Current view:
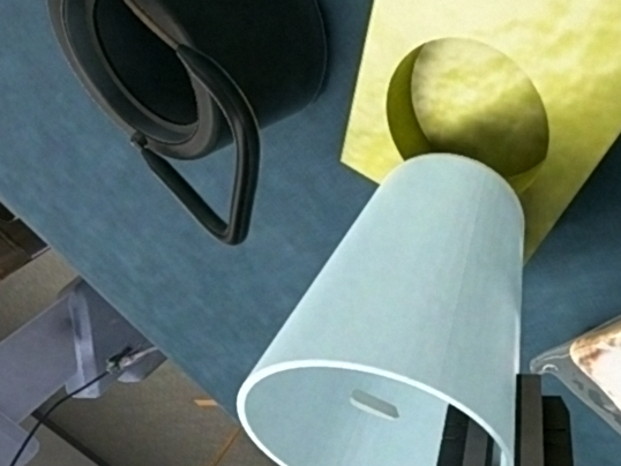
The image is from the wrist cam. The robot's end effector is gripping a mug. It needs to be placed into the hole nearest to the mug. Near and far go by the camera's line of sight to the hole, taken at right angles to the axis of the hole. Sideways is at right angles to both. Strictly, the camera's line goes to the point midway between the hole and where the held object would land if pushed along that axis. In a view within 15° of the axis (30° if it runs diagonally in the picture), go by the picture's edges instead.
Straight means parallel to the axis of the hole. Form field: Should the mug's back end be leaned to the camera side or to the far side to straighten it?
The back end should be leaned 7.1° to the far side.
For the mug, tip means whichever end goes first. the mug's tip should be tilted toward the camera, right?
yes
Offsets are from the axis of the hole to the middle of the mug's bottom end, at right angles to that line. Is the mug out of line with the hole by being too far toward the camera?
No
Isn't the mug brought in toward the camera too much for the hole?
No
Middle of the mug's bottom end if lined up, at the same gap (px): (451, 143)
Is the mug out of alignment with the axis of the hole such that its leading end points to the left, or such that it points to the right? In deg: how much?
Left, 10.4 deg
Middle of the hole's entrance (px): (463, 129)
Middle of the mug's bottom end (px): (448, 220)
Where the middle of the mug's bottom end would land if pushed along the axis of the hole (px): (459, 205)
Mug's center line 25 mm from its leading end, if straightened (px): (422, 256)
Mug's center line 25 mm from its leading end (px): (435, 259)
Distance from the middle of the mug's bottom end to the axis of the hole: 35.7 mm
